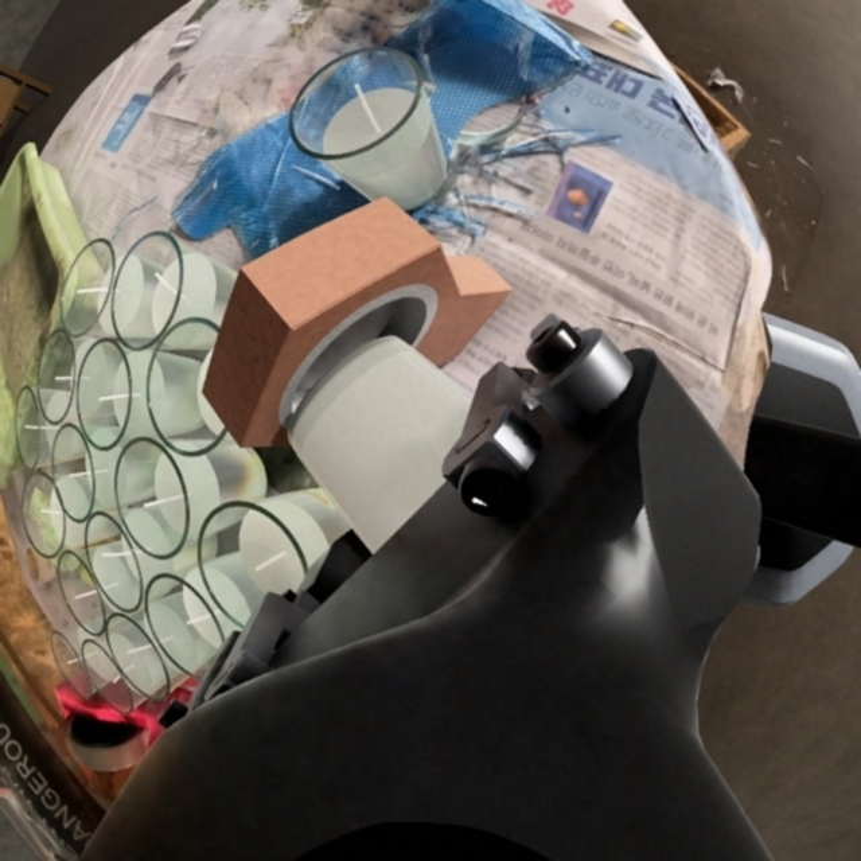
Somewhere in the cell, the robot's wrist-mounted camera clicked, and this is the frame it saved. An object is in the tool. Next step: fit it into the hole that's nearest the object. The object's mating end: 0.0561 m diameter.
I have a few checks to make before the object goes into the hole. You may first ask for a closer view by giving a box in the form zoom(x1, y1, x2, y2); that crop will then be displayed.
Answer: zoom(200, 240, 480, 520)
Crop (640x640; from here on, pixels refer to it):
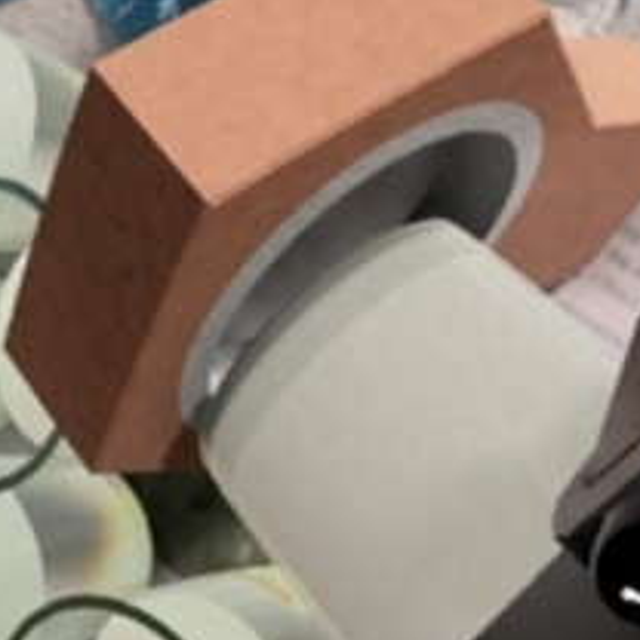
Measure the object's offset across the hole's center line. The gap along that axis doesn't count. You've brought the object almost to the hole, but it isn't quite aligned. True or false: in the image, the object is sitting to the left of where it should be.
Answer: True
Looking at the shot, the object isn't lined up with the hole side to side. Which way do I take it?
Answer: Right
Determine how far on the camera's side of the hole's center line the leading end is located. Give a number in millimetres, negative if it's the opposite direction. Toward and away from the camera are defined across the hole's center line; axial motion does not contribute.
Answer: -2
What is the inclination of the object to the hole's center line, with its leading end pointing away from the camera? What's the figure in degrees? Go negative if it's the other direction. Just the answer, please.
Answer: -1
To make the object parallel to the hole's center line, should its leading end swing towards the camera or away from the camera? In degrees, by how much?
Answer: away, 1 degree
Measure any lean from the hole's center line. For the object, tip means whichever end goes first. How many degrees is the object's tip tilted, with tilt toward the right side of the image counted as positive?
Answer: -2°
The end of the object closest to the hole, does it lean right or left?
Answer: It leans left.
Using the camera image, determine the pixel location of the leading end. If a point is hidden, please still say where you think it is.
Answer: (328, 342)
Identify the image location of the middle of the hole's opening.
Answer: (370, 279)
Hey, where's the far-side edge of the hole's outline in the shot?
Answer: (404, 326)
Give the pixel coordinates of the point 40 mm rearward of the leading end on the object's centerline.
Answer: (508, 530)
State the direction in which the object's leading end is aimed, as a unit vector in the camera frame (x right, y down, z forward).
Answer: [-0.69, -0.71, 0.12]
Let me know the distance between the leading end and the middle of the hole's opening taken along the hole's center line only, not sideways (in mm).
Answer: 2 mm
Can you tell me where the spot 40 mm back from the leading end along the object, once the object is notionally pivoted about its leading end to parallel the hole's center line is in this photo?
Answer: (500, 537)
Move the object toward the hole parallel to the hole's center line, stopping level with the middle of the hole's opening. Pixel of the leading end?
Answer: (319, 332)
